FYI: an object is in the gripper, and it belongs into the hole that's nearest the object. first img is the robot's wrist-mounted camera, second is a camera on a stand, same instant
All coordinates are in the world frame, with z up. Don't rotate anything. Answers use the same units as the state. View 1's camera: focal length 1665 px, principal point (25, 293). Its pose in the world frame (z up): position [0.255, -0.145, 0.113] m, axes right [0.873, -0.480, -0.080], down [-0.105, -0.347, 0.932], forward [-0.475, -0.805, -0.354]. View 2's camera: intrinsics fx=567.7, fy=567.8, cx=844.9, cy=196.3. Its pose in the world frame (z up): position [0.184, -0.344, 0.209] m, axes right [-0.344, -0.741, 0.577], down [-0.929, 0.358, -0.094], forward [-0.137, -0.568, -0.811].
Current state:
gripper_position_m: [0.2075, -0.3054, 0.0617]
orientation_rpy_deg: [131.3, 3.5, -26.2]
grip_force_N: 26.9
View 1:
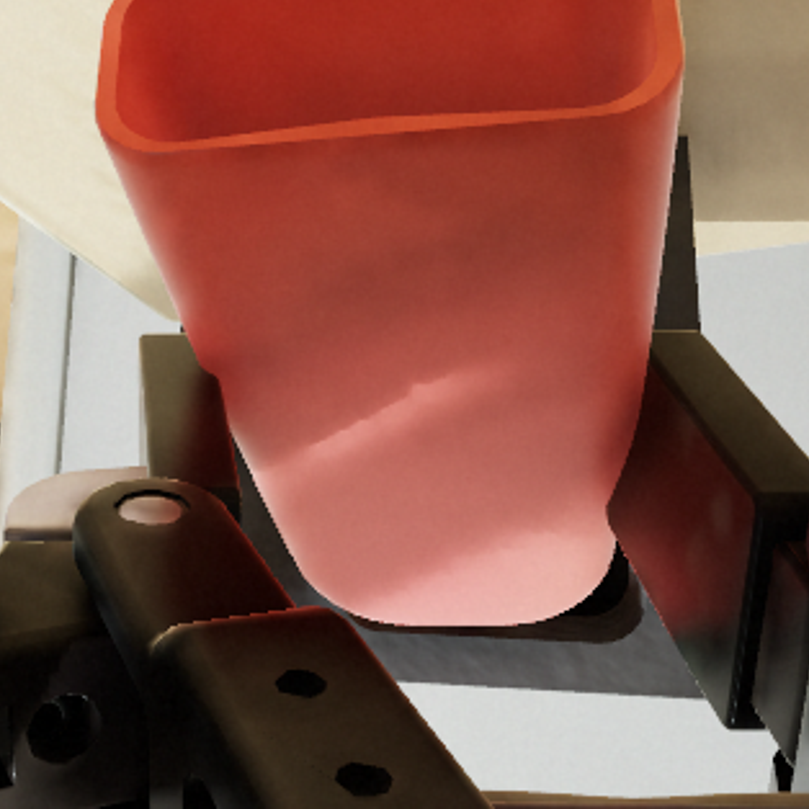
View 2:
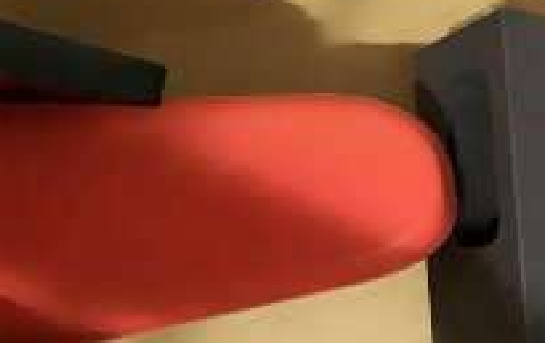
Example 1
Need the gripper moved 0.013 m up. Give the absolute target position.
[0.2075, -0.3054, 0.0747]
